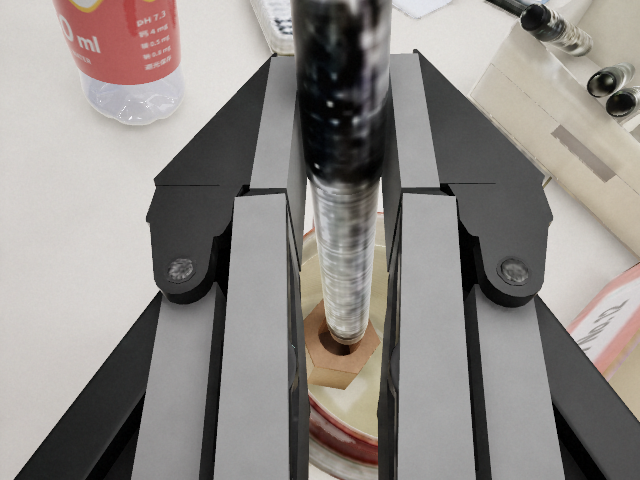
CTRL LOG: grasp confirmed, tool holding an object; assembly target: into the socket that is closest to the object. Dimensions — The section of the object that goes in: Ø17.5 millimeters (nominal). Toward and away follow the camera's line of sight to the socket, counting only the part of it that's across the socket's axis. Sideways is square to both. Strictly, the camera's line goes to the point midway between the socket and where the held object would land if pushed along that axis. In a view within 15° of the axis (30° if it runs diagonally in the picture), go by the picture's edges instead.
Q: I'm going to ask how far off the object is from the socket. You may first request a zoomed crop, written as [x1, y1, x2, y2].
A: [280, 210, 440, 370]
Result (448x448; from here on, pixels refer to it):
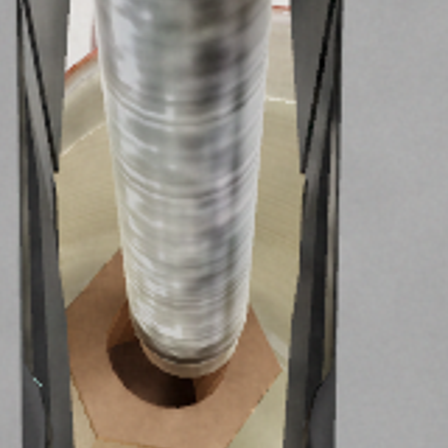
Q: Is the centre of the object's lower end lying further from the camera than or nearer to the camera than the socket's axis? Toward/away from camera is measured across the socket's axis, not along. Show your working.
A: Bottom at [188, 332], socket at [168, 346]
Gap along the axis ≈ 2.0 mm
Pushed straight in, it lands at [185, 337]
Its miss has a component of 17.3 px further from the camera
Scale that way ≈ 5.77 px/mm
Offset = 17.3 / 5.77 = 3.0 mm
Final answer: further
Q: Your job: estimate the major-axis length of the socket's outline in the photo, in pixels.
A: 127 px
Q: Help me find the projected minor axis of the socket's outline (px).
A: 114 px
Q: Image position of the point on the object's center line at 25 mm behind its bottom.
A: [187, 264]
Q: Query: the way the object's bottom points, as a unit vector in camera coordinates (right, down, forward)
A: [0.06, 0.56, 0.83]
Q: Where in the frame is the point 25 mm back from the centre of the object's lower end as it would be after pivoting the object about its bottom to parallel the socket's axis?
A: [228, 266]
